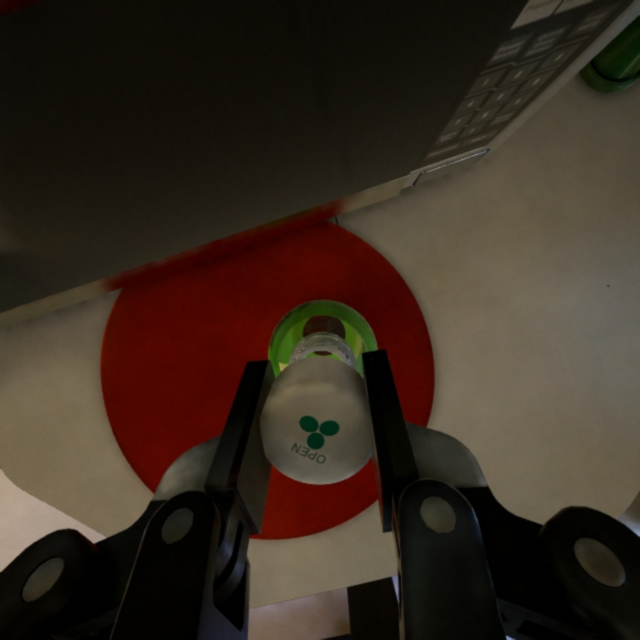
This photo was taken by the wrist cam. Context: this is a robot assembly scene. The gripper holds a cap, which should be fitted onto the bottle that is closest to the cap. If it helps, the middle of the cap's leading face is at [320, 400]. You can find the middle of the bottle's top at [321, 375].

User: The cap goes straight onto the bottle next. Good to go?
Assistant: Not yet. Swing the cap's tail end 14° up in the image, pivoting on its leading end. Then push it straight on.
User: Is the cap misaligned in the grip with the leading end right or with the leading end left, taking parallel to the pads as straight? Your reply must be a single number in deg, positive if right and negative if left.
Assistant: 0
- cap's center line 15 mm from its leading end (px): [317, 432]
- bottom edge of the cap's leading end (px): [320, 442]
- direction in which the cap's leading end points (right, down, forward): [0.05, -0.27, 0.96]
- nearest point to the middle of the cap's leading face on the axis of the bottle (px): [320, 399]
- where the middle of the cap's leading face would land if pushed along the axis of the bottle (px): [321, 376]
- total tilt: 14°
